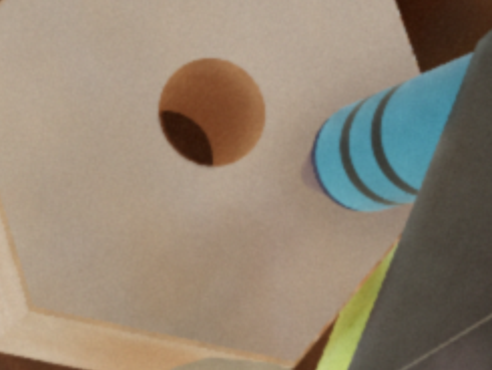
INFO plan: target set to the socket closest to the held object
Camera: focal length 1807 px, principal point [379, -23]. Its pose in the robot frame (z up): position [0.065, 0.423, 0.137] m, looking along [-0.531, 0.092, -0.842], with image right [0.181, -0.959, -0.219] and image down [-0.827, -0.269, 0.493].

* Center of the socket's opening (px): [212, 111]
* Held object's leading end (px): [316, 173]
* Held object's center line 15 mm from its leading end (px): [379, 152]
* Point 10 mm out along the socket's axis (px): [240, 84]
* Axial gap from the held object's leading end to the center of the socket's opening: 9.0 mm
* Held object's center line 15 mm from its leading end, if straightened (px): [373, 134]
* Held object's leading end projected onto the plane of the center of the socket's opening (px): [287, 193]
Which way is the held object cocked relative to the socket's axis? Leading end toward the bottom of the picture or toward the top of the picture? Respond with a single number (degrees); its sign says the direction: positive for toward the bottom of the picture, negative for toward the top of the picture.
-5
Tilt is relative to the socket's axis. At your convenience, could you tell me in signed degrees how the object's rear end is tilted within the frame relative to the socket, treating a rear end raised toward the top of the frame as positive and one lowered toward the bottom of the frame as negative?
-5°
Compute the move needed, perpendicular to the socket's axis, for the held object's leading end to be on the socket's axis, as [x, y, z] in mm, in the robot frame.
[4.3, 7.6, -1.9]
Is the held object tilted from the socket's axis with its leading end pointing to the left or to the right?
Left
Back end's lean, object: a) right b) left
a
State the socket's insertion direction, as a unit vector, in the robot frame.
[-0.77, 0.29, -0.57]
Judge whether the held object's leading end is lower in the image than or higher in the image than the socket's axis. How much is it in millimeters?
6.3 mm lower
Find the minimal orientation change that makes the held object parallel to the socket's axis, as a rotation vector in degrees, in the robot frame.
[-1, 4, 3]
